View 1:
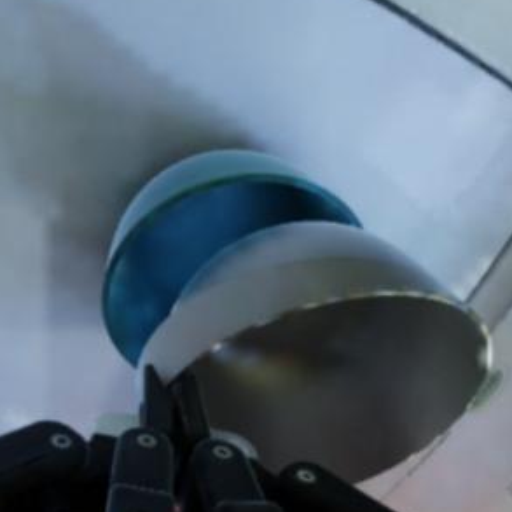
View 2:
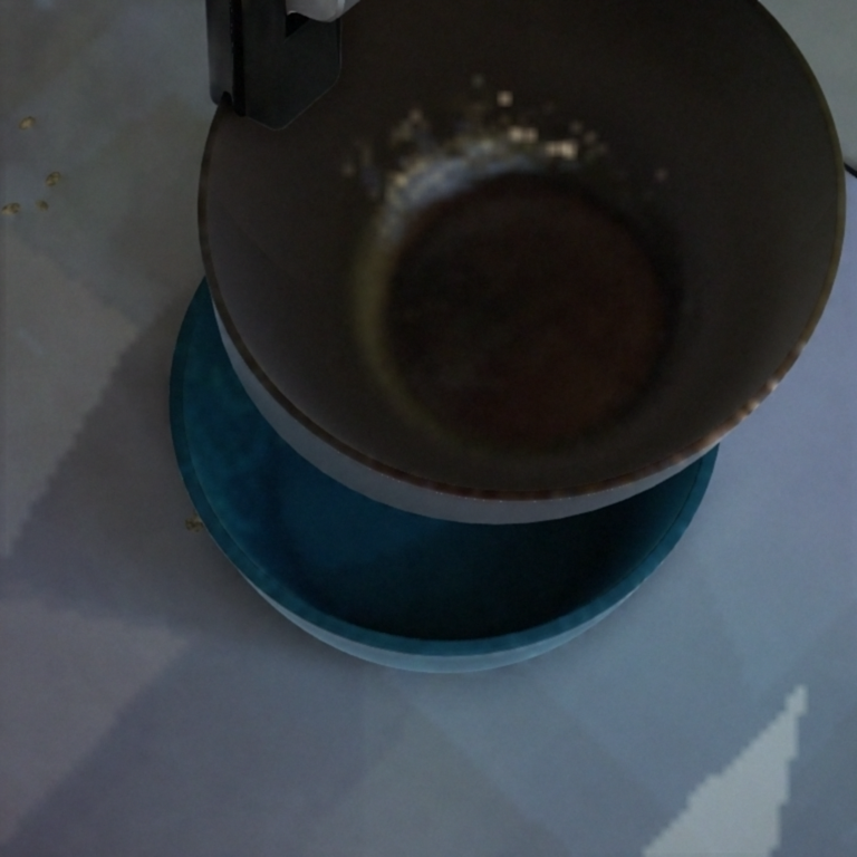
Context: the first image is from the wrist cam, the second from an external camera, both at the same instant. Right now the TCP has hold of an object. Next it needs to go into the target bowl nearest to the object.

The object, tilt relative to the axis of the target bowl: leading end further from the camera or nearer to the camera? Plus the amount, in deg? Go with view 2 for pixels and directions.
further, 4°

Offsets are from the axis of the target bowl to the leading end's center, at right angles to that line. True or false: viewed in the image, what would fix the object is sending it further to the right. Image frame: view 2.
False

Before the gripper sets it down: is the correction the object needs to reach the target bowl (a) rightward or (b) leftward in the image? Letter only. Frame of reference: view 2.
b

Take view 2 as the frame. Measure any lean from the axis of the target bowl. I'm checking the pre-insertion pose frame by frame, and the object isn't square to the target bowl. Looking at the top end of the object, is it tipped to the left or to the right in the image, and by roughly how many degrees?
To the left, about 3°

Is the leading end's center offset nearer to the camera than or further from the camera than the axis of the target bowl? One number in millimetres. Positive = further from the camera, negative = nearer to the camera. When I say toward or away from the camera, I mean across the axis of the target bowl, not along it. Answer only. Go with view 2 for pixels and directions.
10.5

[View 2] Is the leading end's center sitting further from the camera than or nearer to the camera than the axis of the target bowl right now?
further
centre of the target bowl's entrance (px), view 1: (242, 299)
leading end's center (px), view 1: (284, 293)
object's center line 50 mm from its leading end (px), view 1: (319, 396)
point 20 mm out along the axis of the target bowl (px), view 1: (254, 331)
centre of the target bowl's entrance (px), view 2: (446, 387)
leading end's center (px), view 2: (523, 315)
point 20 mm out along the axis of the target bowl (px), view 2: (447, 347)
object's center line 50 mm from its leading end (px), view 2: (519, 213)
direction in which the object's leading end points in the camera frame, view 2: [0.06, 0.32, 0.95]
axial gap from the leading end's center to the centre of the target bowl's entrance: 15.0 mm
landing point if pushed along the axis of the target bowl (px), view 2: (520, 346)
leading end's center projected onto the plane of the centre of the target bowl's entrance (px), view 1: (274, 271)

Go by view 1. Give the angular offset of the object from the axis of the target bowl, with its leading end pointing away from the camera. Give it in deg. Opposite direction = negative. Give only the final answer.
-4

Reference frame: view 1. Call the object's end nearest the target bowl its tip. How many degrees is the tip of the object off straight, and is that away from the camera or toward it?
4°, toward the camera
